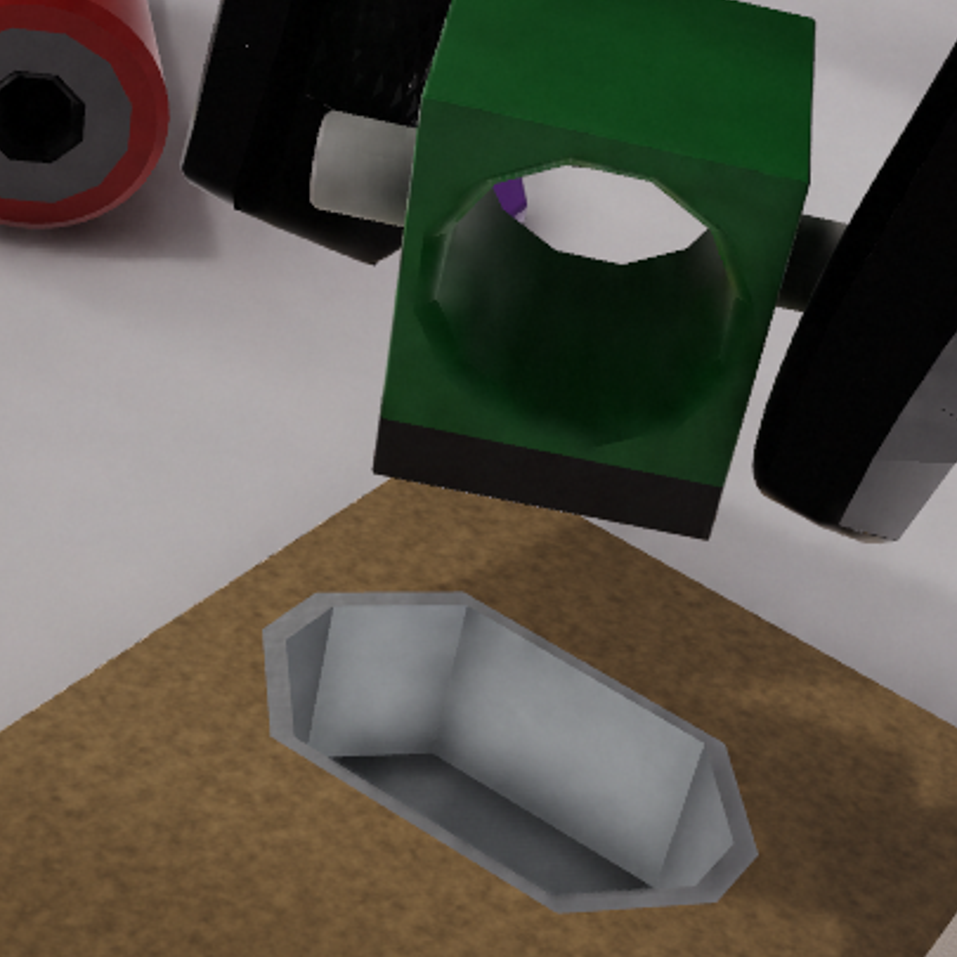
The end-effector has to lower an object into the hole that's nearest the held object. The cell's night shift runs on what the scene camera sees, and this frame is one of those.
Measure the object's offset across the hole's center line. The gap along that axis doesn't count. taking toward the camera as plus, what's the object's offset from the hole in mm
-0.8 mm
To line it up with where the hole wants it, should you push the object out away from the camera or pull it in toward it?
Pull in
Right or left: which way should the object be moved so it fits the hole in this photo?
right
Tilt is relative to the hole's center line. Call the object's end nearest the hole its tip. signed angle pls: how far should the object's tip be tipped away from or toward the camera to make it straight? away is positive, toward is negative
-5.0°
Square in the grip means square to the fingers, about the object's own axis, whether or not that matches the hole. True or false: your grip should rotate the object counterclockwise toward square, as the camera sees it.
False
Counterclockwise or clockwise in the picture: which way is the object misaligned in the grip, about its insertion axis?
counterclockwise
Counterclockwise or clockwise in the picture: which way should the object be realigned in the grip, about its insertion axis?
clockwise
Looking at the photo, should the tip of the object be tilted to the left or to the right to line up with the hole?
To the left.
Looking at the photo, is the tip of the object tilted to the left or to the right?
To the right.
